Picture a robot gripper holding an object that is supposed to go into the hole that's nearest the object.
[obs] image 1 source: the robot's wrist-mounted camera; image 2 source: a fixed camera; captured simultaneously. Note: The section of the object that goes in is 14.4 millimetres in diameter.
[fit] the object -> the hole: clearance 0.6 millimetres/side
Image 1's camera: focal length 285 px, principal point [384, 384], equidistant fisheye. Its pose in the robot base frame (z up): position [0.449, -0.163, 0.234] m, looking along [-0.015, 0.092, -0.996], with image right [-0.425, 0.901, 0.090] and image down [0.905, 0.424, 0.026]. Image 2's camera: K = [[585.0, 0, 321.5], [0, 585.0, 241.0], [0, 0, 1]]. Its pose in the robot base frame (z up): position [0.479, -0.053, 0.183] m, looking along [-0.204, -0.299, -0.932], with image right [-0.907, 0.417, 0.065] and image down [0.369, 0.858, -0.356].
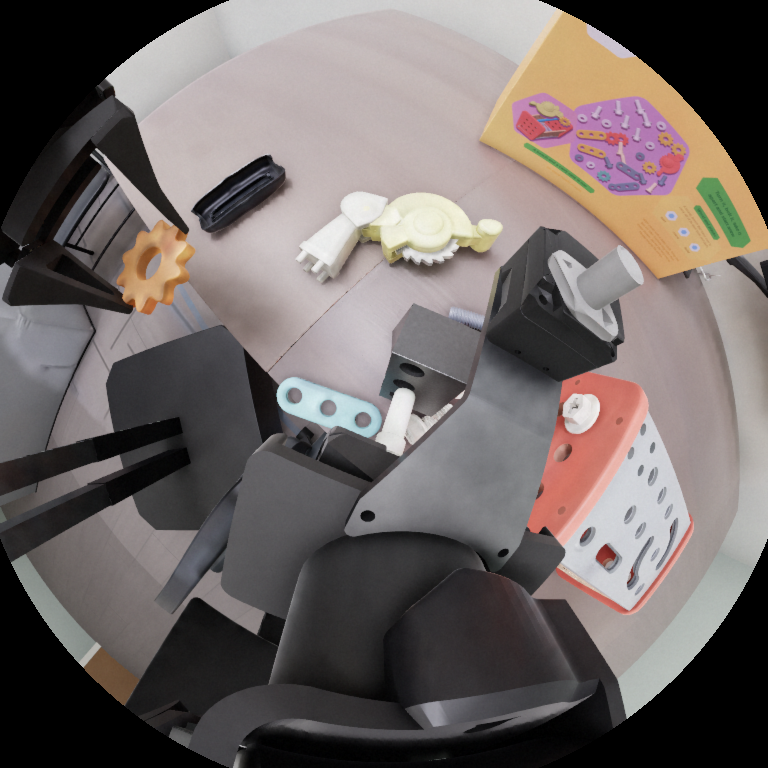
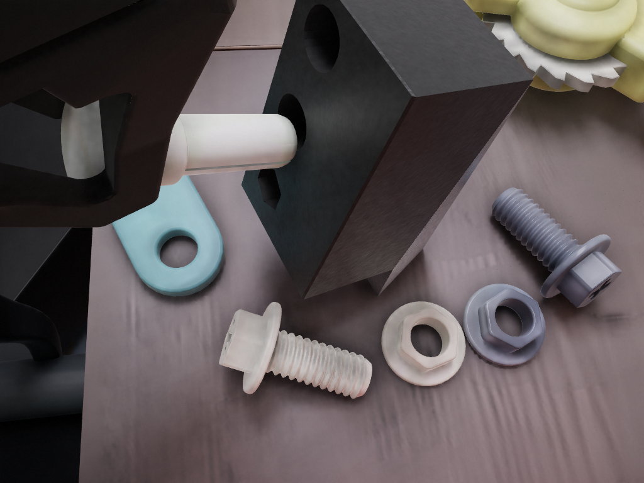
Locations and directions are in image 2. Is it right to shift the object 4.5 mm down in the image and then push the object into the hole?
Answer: No. That move goes the wrong way. Tilt the object's rear end 6 degrees down in the image and 12 degrees farther from the camera, pivoting on its leading end. Shift the object 4.5 mm up in the image. Then push it straight in.
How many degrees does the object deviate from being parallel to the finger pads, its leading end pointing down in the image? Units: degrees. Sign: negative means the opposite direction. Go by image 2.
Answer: -1
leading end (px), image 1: [405, 392]
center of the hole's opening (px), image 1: [403, 385]
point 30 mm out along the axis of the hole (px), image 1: [387, 425]
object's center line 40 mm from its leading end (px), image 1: [389, 444]
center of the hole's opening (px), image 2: [291, 122]
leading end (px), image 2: [284, 140]
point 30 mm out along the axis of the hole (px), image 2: [188, 138]
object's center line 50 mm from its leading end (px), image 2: [108, 148]
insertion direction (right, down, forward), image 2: [0.84, -0.24, 0.49]
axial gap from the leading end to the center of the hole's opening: 3.1 mm
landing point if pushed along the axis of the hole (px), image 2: [293, 138]
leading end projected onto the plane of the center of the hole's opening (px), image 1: [407, 388]
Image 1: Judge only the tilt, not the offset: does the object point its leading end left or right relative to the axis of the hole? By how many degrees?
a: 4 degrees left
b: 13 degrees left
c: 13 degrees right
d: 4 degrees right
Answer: a
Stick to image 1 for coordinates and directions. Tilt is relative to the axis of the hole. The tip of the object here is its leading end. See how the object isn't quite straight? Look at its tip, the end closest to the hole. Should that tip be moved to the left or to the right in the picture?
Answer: Right
